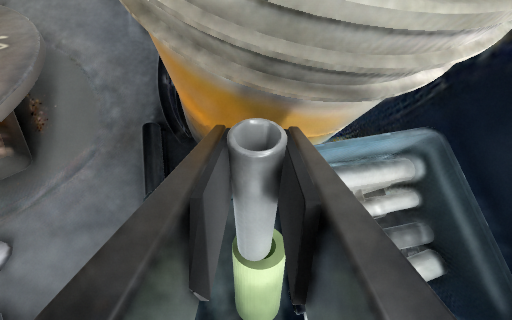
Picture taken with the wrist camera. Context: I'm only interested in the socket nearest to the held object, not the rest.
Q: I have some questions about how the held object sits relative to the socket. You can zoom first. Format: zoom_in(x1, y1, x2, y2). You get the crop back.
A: zoom_in(180, 80, 380, 280)
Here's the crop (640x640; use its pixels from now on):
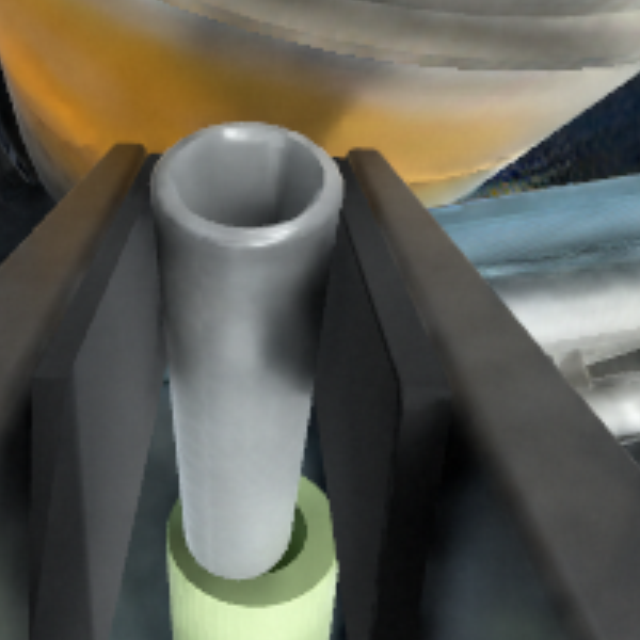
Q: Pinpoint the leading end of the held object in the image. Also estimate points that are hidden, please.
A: (237, 526)
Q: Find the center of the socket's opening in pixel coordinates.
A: (253, 527)
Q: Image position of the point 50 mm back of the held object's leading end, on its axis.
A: (241, 361)
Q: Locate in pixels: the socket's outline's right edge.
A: (307, 528)
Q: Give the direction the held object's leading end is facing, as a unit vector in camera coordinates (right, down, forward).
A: [-0.02, 0.69, 0.72]
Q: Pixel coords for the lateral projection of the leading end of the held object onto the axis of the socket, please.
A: (254, 508)
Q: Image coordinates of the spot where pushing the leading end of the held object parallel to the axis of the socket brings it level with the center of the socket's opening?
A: (237, 545)
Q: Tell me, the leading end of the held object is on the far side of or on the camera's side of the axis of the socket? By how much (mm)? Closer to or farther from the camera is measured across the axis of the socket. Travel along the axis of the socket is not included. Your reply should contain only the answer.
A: Camera's side, 4.0 mm
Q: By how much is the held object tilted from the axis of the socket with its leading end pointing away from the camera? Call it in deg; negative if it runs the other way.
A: +15
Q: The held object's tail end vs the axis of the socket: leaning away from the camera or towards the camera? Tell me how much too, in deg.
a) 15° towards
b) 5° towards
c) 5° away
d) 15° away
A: a
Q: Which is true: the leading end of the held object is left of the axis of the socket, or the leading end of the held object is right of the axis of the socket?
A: Left
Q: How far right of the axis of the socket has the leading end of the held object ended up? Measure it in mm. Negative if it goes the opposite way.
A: -2.9
